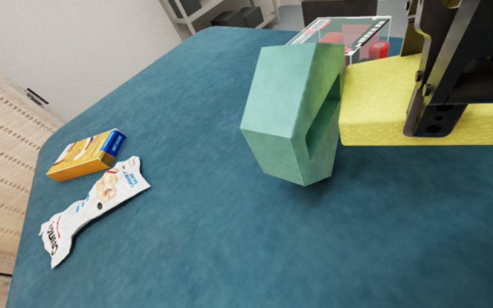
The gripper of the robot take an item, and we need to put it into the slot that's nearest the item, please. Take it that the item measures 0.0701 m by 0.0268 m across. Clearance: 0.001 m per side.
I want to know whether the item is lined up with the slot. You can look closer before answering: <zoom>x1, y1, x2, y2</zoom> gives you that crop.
<zoom>250, 10, 460, 220</zoom>
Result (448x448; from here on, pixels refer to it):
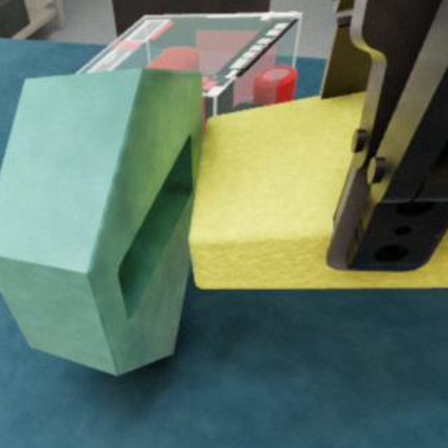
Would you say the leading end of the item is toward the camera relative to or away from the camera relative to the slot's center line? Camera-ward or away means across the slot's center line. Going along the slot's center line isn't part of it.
away
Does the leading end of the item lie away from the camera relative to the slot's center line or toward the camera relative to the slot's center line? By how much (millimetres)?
16 mm away
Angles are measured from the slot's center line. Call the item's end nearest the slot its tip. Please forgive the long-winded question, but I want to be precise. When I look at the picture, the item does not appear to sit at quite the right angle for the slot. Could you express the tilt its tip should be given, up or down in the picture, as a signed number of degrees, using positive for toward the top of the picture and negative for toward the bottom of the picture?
+11.2°
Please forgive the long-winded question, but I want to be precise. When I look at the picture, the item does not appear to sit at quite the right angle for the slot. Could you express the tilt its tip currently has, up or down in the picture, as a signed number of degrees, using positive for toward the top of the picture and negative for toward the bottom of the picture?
-11.2°
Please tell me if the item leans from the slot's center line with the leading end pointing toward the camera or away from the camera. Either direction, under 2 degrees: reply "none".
toward
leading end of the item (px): (200, 199)
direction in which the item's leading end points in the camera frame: [-0.85, -0.02, 0.53]
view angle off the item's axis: 83.5 degrees
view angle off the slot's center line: 73.4 degrees
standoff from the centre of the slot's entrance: 8 mm
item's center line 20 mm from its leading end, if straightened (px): (259, 203)
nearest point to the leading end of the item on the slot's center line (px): (183, 227)
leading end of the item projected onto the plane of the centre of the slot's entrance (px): (178, 197)
